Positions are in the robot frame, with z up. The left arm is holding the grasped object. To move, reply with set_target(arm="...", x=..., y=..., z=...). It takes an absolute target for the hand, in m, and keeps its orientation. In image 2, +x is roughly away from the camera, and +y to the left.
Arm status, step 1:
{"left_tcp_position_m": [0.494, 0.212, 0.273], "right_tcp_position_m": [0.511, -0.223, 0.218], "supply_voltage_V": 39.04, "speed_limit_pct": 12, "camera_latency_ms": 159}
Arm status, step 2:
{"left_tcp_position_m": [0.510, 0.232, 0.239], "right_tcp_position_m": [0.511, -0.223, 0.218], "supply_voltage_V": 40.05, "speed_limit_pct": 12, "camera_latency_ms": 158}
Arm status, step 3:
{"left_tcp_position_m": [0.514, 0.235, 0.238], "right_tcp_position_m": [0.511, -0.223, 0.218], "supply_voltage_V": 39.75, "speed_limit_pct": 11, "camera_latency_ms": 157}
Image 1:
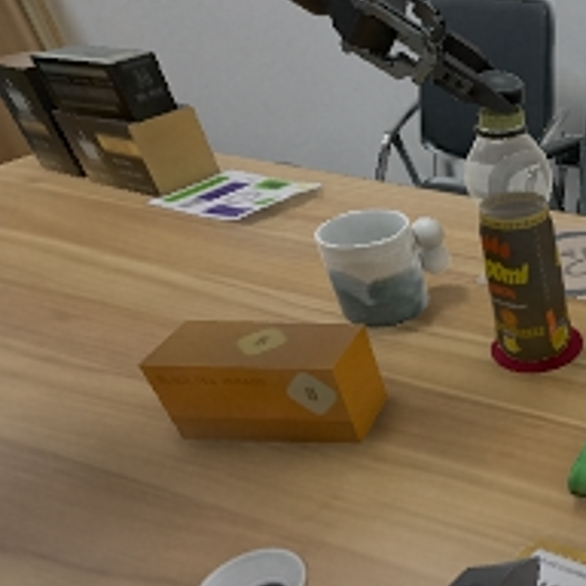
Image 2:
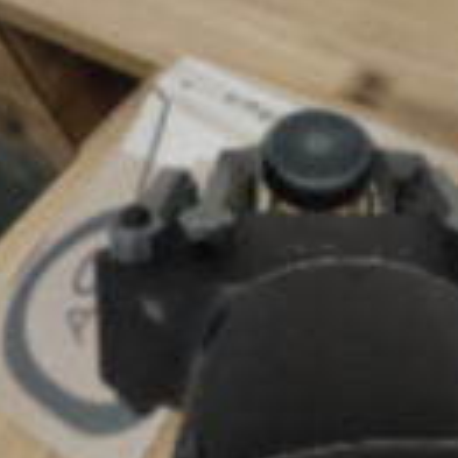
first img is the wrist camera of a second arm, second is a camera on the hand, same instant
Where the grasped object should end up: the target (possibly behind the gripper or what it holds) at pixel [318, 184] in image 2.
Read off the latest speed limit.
11%

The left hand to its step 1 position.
set_target(arm="left", x=0.494, y=0.212, z=0.273)

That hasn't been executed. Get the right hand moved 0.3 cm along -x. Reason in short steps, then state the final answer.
Now at [0.511, -0.223, 0.218]
Move by [-0.003, 0.000, 0.000]
x: 0.511 - 0.003 = 0.508
y: -0.223 + 0.000 = -0.223
z: 0.218 + 0.000 = 0.218
So: set_target(arm="right", x=0.508, y=-0.223, z=0.218)
